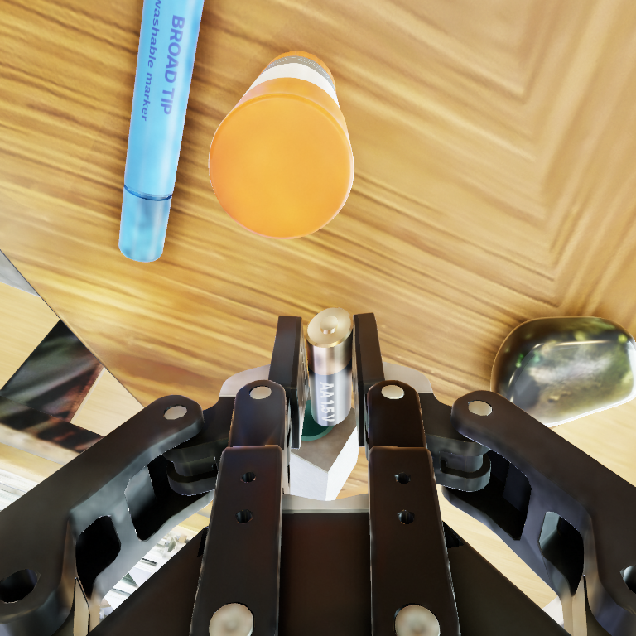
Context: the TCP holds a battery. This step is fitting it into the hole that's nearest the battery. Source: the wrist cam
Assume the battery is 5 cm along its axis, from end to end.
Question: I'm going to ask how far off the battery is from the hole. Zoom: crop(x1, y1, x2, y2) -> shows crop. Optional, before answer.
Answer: crop(220, 250, 450, 480)
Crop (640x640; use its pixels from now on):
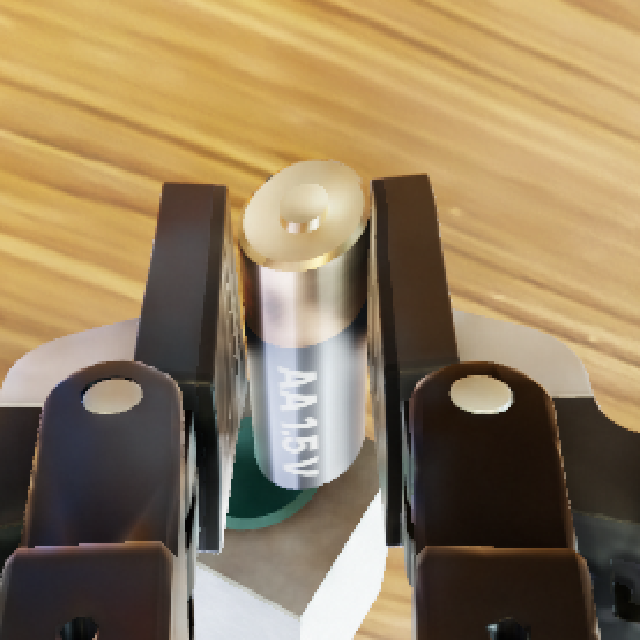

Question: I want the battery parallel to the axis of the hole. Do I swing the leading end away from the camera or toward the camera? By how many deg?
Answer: 4° toward

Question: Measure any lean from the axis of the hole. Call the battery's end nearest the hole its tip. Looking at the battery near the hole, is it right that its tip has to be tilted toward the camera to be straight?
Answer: Yes

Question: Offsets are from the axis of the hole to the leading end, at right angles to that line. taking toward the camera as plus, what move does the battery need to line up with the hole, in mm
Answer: -1.9 mm

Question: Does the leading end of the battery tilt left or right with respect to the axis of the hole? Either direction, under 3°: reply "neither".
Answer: Right

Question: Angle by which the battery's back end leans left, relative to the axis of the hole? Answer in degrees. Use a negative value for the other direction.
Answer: 4

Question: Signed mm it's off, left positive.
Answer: -6.7 mm

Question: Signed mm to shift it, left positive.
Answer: 6.7 mm
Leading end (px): x=309, y=445
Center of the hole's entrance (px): x=257, y=470
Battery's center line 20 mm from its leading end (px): x=307, y=360
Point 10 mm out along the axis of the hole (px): x=259, y=428
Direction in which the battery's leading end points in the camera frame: [0.03, 0.64, 0.77]
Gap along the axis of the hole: 10.0 mm
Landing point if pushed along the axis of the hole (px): x=305, y=486
